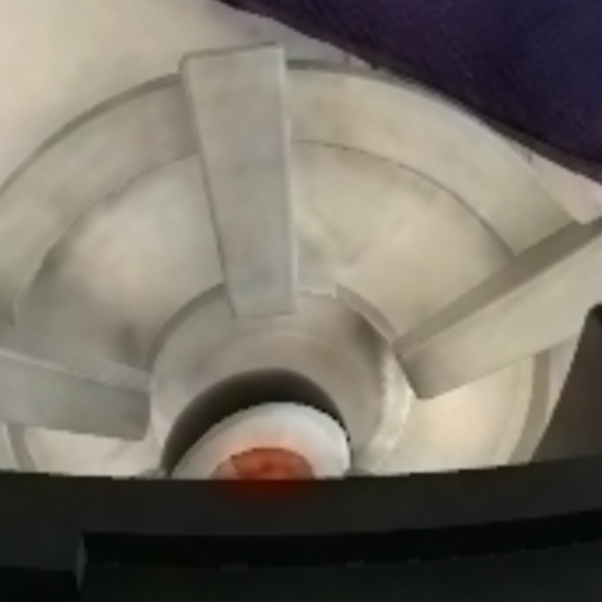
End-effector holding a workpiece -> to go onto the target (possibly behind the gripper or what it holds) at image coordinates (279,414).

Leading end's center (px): [249, 455]
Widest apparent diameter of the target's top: 194 px
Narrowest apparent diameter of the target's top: 166 px
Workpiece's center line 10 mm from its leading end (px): [255, 473]
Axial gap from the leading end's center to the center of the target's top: 17.0 mm
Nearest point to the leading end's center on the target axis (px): [284, 454]
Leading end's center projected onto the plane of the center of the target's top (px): [247, 414]
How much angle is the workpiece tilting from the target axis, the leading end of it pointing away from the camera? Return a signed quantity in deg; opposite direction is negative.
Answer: 9
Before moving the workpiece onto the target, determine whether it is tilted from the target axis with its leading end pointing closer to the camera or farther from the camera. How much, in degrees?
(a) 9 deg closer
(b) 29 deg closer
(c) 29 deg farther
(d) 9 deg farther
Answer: d
